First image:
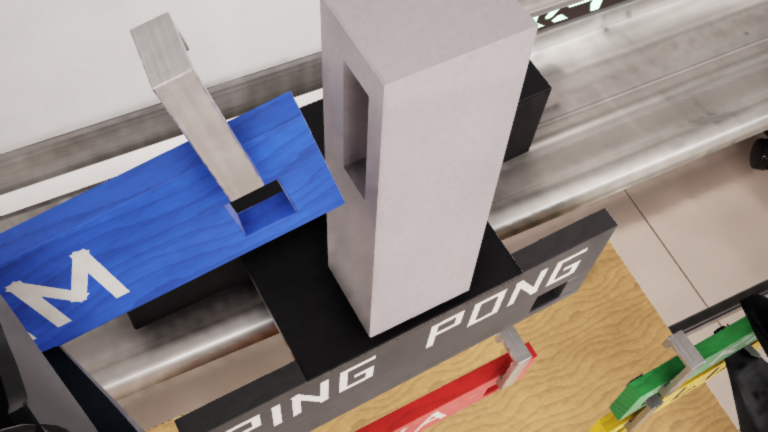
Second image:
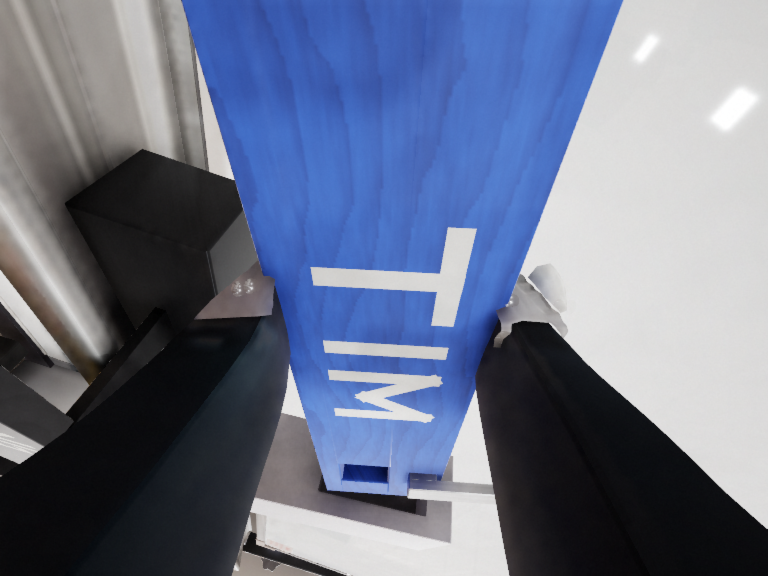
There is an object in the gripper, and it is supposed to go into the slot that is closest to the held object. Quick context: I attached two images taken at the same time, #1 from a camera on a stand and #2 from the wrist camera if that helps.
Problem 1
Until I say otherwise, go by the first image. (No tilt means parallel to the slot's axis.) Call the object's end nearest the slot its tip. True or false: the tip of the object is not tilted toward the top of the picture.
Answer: False
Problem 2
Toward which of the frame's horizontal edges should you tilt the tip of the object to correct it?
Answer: Toward the bottom edge
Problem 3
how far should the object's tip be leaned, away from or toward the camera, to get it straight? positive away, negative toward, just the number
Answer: +14.0°
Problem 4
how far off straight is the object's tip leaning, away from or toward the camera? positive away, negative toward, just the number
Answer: -14.0°
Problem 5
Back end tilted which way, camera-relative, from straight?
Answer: Away from the camera.
